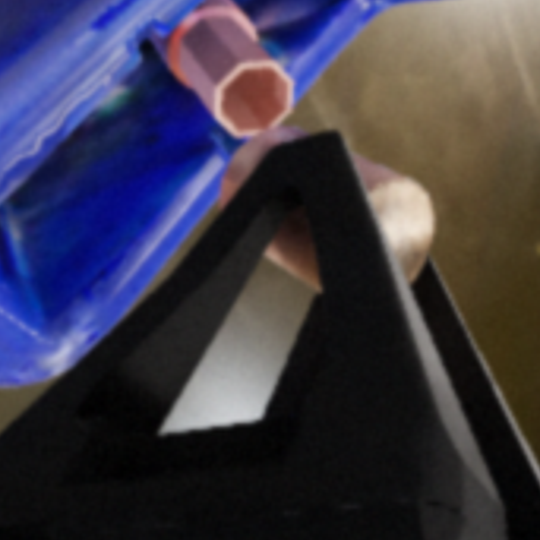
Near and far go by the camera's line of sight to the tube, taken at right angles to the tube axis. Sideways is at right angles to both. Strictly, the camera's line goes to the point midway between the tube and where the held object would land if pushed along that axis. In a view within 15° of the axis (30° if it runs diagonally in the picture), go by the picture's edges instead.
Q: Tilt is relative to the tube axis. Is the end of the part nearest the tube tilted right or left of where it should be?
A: left
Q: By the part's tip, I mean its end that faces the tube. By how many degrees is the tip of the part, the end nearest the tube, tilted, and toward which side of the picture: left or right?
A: 16° to the left
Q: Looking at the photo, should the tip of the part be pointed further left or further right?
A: It should be pointed further right.
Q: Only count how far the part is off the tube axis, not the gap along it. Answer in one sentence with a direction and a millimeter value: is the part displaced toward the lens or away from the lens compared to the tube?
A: It is displaced 3 mm away from the lens.
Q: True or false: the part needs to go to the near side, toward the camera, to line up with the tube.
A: True
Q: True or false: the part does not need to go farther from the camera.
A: True
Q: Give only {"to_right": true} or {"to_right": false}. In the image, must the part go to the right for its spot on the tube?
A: {"to_right": true}
